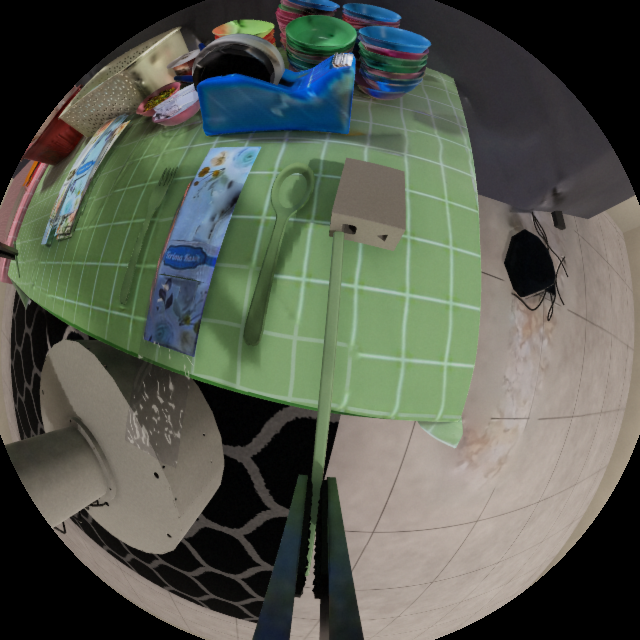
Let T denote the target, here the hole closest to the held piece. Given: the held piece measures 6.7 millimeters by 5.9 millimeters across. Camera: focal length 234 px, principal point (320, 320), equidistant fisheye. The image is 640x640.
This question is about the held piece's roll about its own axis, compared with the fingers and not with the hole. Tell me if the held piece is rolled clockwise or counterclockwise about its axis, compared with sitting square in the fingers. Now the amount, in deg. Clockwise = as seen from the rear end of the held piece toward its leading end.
Unclear from this view: somewhere between 20° clockwise and 14° counterclockwise. A closer look or another angle would help.
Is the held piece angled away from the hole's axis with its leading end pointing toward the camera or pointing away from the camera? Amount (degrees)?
4° away
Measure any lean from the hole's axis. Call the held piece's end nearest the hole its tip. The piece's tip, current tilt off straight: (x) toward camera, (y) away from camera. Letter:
y
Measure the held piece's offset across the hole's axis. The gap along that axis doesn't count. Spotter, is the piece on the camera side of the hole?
No
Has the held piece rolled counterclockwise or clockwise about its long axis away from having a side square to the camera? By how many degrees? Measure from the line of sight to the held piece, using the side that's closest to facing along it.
Hard to tell from this view: somewhere between 17° clockwise and 16° counterclockwise. I'd look again from closer, or from another side.
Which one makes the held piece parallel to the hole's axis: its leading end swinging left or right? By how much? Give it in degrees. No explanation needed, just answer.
6° right
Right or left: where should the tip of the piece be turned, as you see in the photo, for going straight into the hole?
right
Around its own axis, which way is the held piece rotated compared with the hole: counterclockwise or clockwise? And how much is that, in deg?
Can't tell exactly from this view: probably between 8° clockwise and 25° counterclockwise. I'd look again from closer, or from another side.
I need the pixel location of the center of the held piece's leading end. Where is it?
(339, 233)
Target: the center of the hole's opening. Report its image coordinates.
(348, 229)
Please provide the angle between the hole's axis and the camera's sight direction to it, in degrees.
50
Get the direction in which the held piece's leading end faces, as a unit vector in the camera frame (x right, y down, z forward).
[0.10, -0.93, 0.36]
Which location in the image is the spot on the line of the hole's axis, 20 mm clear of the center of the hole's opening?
(343, 256)
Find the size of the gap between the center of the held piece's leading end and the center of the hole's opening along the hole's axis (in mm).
1.7
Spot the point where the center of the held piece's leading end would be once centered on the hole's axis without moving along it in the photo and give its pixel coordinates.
(348, 231)
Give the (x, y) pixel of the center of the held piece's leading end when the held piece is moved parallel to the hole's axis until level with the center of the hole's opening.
(339, 231)
